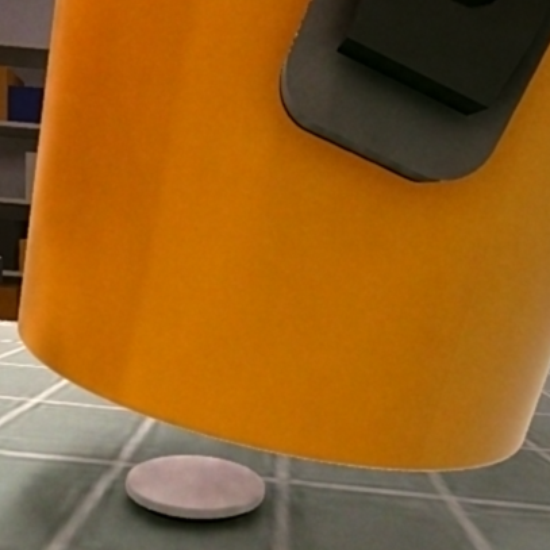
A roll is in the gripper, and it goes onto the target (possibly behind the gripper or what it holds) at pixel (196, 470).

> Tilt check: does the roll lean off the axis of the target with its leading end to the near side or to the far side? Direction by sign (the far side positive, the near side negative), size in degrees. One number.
+3
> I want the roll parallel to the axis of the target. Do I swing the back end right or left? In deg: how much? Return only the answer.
7 deg left
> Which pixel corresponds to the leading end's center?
[267, 363]
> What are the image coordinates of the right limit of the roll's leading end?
[499, 411]
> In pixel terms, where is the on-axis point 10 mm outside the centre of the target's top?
[199, 424]
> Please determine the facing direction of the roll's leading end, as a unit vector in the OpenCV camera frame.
[-0.20, 0.94, 0.26]
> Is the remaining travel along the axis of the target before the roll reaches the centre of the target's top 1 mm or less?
No
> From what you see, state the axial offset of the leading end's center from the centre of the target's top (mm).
24
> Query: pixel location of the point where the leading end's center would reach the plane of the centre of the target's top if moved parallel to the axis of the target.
[256, 477]
